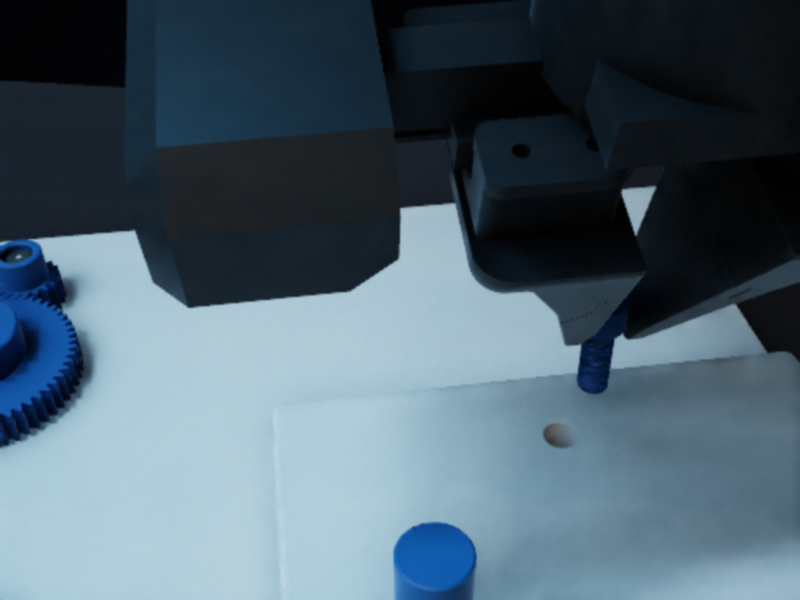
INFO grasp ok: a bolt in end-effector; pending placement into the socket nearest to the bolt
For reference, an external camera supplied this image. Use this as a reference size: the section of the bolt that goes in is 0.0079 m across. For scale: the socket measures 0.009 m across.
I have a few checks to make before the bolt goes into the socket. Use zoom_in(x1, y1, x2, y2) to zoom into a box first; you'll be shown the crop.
zoom_in(480, 290, 690, 500)
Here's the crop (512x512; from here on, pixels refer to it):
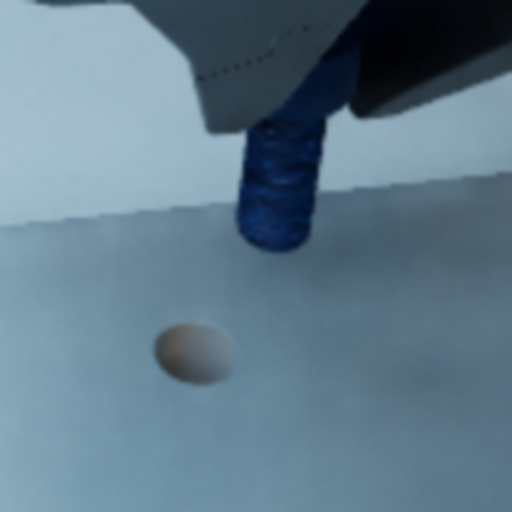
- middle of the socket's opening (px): (196, 352)
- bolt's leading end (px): (272, 226)
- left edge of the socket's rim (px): (155, 345)
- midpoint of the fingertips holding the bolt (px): (276, 95)
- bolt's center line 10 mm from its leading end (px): (282, 155)
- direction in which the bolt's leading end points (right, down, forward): [0.03, 0.77, 0.63]
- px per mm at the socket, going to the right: 9.4
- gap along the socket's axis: 14.4 mm
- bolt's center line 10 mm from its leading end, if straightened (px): (283, 155)
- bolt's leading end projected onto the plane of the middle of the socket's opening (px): (257, 322)

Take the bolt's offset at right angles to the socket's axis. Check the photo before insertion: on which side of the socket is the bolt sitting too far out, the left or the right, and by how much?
The right, 6.0 mm

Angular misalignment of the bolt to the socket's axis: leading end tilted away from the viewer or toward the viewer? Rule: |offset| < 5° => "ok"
ok

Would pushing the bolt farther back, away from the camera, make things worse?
Yes

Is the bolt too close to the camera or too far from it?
Too far
